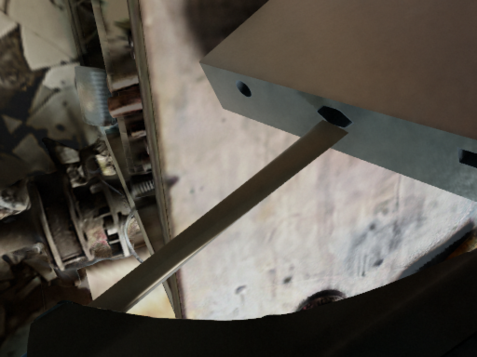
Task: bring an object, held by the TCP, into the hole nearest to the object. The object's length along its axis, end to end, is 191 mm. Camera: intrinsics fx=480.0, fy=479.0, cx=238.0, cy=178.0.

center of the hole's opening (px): (334, 116)
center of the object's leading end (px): (335, 126)
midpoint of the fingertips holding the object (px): (87, 315)
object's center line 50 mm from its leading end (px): (223, 215)
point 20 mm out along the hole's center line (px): (297, 155)
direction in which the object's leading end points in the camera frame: [0.77, -0.60, 0.22]
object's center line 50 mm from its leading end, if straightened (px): (238, 228)
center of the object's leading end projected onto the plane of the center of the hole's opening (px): (339, 121)
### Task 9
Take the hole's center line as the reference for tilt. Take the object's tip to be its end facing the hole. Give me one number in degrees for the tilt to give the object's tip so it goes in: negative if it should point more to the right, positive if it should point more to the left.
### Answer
+7°
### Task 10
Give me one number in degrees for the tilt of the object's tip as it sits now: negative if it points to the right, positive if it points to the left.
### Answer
-7°
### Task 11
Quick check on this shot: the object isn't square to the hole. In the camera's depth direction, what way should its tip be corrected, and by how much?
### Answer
Away from the camera, 4°
